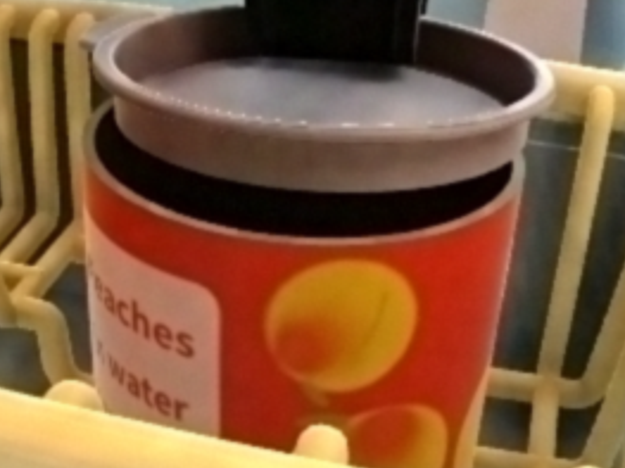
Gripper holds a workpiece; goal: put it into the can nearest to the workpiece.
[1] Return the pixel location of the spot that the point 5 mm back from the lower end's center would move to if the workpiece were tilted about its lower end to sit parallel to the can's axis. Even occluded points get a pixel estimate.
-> (324, 81)

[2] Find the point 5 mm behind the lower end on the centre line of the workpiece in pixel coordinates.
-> (323, 80)

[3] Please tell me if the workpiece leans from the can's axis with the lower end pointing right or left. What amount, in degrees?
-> 1° right

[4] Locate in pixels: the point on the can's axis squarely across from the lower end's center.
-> (305, 118)

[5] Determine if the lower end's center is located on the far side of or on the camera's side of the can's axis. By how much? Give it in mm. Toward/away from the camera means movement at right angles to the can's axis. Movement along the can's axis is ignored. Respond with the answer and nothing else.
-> 2 mm to the far side

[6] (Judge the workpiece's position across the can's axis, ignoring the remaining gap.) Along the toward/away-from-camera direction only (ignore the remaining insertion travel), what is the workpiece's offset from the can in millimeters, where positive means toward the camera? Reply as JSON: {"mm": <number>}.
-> {"mm": -2}

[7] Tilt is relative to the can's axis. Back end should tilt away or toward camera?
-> toward

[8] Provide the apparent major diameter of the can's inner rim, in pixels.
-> 421

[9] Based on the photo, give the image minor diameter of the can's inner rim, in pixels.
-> 170

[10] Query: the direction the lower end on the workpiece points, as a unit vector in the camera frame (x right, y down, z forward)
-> [-0.12, 0.93, 0.36]

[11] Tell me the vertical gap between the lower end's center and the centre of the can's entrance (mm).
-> 3

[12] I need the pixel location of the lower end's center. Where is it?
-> (321, 114)
